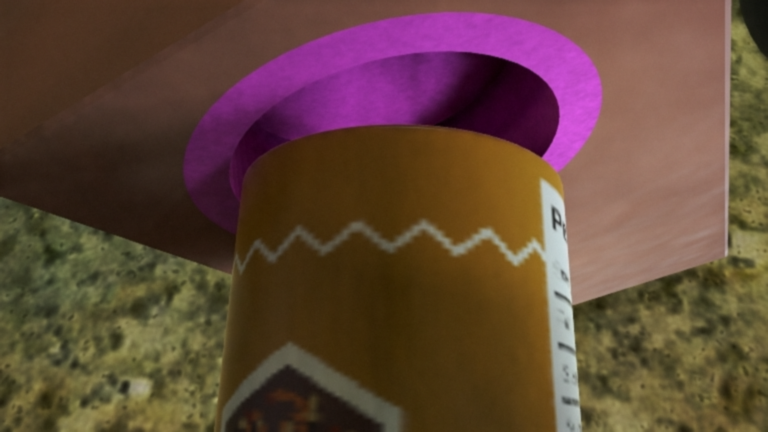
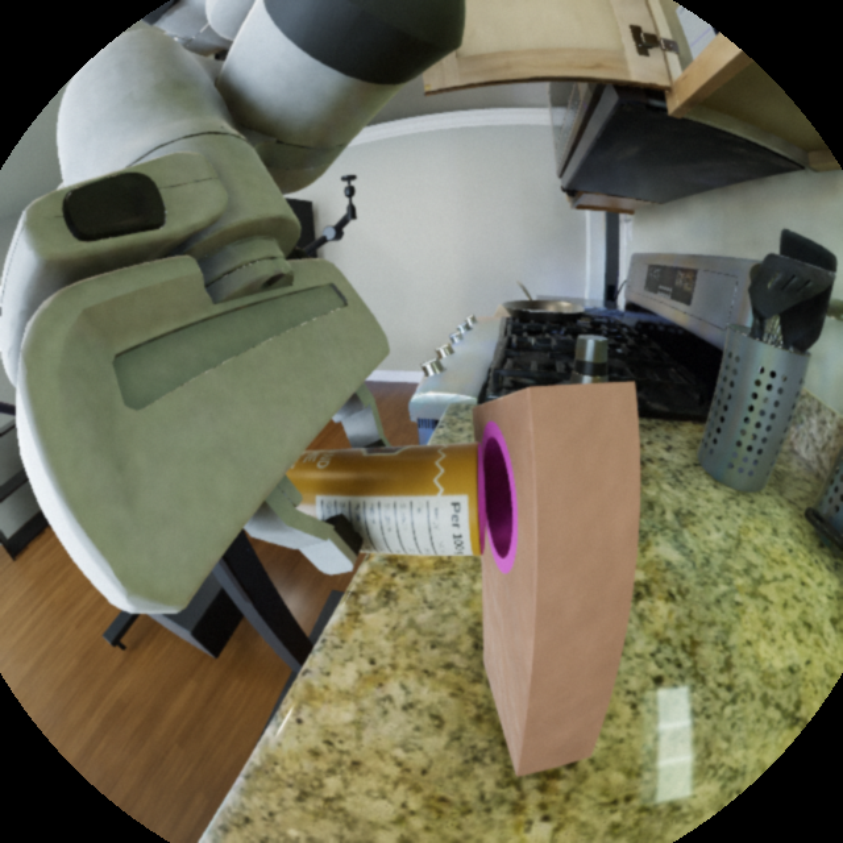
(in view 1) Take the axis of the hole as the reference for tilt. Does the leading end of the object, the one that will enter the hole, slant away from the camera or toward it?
toward

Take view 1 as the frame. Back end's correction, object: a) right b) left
a

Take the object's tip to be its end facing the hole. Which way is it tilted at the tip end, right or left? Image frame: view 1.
right
